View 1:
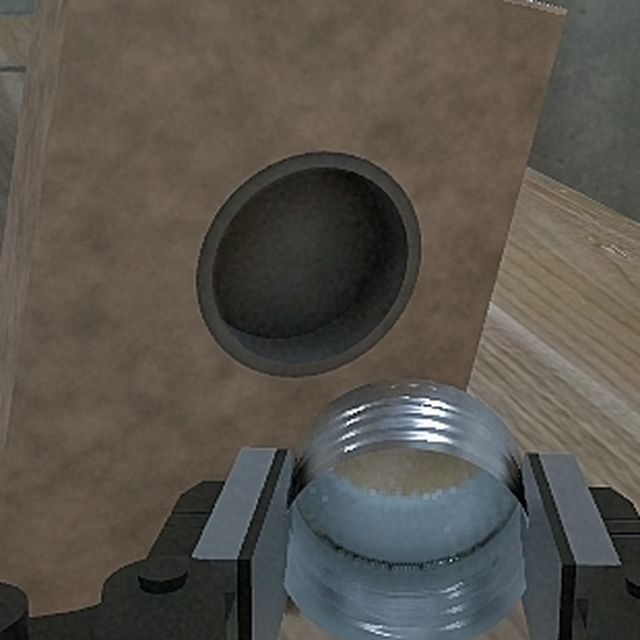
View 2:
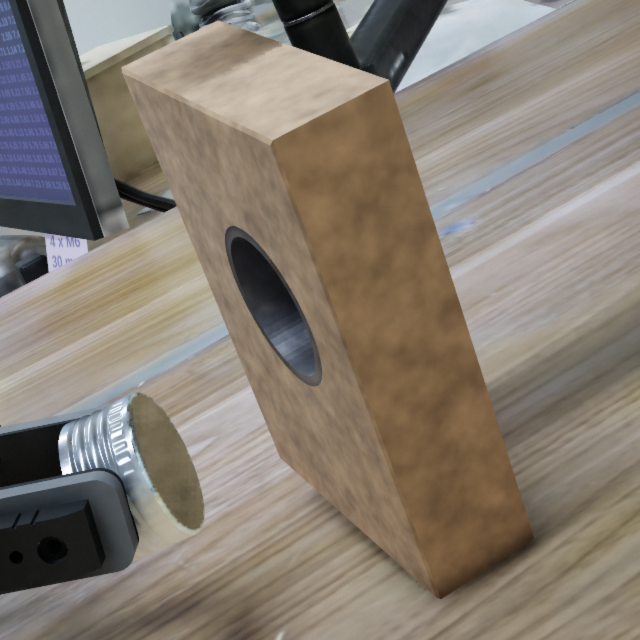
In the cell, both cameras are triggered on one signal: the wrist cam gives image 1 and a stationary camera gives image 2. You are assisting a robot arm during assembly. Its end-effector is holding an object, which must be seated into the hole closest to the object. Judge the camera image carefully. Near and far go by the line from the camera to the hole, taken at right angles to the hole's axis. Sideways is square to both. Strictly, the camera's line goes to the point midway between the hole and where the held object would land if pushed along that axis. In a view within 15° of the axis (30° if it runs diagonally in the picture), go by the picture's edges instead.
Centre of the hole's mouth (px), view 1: (314, 268)
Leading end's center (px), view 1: (406, 475)
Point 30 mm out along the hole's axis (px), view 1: (388, 337)
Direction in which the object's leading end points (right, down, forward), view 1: [-0.01, -0.41, 0.91]
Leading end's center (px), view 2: (169, 461)
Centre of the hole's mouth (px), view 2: (272, 307)
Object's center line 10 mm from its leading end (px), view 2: (131, 478)
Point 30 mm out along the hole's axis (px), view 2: (160, 369)
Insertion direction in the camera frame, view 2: [0.84, -0.47, 0.28]
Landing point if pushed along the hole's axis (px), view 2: (307, 381)
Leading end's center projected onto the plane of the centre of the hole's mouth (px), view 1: (315, 370)
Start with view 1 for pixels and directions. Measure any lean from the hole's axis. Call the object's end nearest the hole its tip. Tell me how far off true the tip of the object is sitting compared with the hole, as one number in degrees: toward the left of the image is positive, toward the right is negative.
-22.2°
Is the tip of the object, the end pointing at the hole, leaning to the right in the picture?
Yes
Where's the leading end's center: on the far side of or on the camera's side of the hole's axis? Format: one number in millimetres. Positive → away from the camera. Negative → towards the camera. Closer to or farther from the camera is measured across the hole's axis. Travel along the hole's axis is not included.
16
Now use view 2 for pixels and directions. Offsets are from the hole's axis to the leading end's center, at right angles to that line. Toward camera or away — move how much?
6 mm toward the camera.
